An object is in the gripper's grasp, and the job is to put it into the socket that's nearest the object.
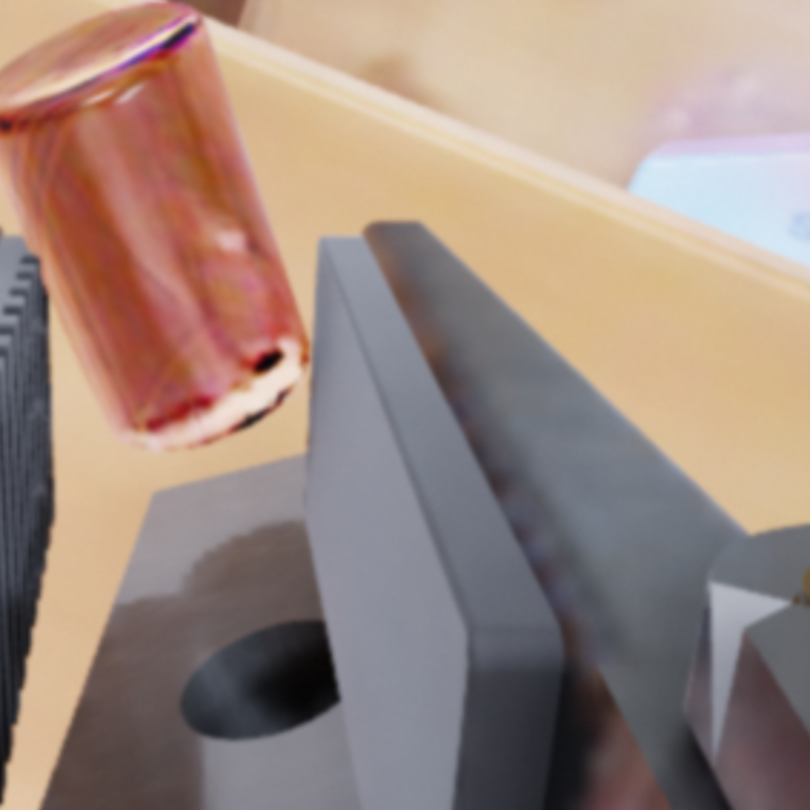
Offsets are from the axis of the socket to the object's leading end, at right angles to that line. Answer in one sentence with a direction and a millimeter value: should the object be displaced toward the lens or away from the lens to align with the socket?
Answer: It should be displaced 3.5 mm away from the lens.

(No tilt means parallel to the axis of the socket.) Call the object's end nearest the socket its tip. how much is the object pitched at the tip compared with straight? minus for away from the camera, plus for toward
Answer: -8°

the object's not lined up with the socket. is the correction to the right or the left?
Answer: to the left
